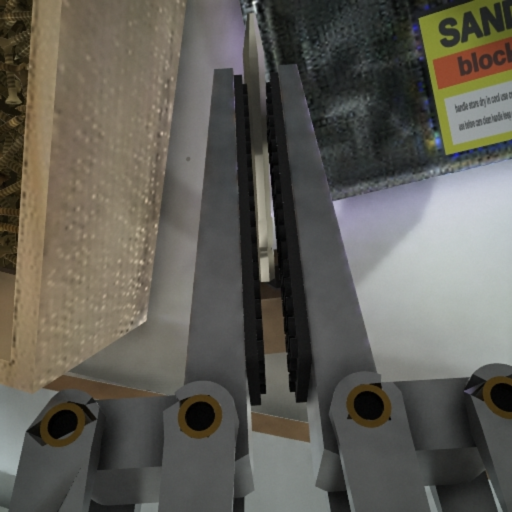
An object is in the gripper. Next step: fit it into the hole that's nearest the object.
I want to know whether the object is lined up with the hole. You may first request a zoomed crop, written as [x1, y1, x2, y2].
[180, 160, 320, 300]
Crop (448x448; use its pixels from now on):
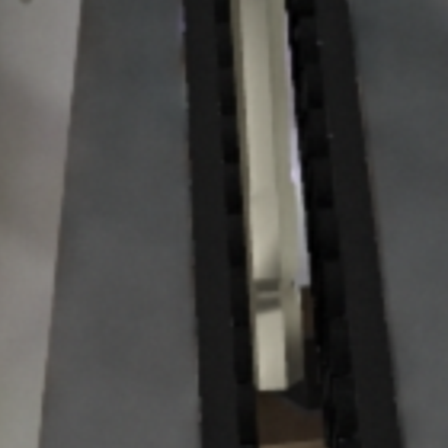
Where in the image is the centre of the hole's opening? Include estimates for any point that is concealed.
(324, 371)
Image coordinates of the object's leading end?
(272, 372)
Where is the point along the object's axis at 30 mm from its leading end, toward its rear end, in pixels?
(256, 77)
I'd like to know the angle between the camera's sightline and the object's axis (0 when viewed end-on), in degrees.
57 degrees
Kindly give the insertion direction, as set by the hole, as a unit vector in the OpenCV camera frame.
[0.12, 0.71, 0.70]
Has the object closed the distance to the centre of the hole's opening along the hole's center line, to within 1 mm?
yes
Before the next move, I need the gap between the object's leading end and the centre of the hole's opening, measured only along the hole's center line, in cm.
0.08 cm
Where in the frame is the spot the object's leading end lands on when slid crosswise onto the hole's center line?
(323, 365)
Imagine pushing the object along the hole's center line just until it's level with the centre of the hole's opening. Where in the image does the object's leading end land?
(272, 378)
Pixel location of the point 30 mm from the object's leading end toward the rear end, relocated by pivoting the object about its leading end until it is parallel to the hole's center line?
(232, 124)
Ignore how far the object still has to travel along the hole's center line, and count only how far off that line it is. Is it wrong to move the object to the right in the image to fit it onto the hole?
No
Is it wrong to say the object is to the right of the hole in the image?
Yes
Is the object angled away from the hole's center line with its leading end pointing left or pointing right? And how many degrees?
left, 5 degrees
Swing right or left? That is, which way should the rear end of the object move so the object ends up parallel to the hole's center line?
left
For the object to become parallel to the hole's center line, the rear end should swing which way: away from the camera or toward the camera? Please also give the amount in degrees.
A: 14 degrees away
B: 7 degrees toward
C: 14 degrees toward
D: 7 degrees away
C
